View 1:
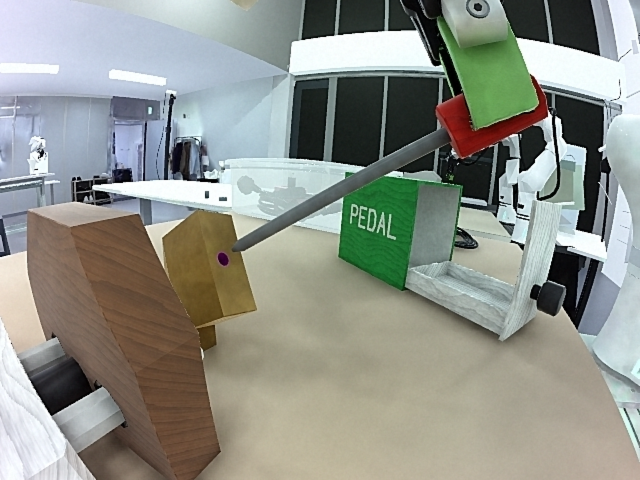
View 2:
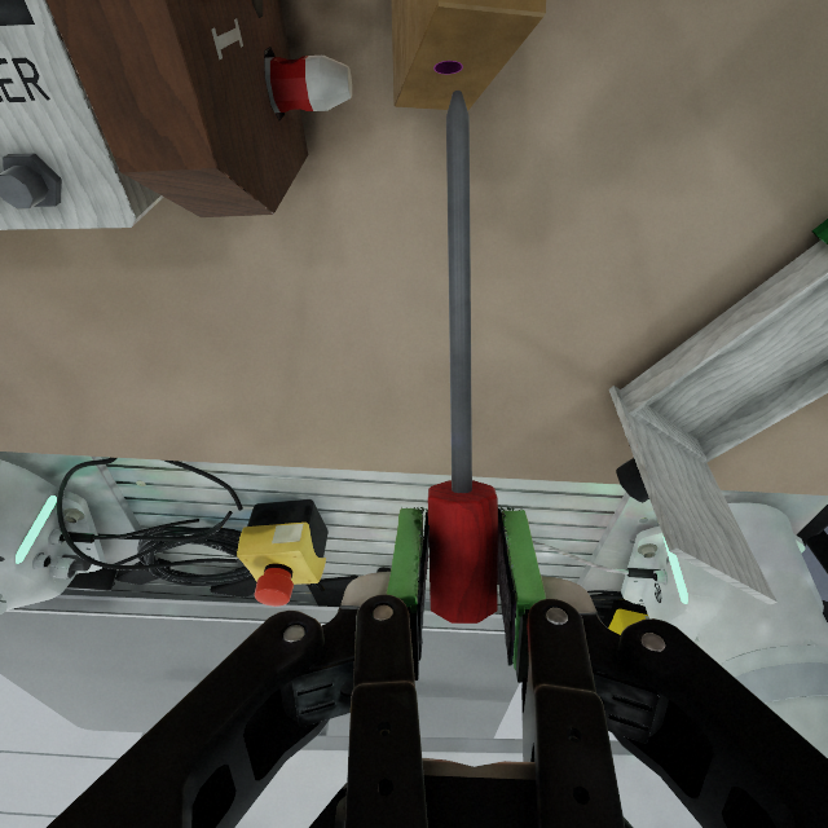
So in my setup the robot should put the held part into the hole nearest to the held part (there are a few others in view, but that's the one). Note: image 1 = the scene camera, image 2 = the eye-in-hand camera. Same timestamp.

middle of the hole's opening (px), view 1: (223, 259)
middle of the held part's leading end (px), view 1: (232, 250)
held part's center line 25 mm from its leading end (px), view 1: (270, 228)
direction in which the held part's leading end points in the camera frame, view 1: [-0.81, 0.40, 0.42]
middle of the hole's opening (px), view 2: (448, 67)
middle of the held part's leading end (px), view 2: (457, 91)
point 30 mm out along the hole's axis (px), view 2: (448, 192)
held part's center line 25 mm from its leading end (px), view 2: (458, 195)
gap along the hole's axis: 6 mm
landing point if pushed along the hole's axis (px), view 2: (457, 64)
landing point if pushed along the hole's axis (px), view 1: (224, 254)
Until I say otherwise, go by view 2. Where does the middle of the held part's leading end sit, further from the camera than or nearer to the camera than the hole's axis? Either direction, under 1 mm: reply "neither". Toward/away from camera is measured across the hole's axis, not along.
nearer
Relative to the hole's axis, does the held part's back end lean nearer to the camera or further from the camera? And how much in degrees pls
1° nearer
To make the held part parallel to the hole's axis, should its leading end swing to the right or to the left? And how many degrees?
1° right
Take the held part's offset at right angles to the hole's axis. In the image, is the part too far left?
No
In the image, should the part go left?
Yes
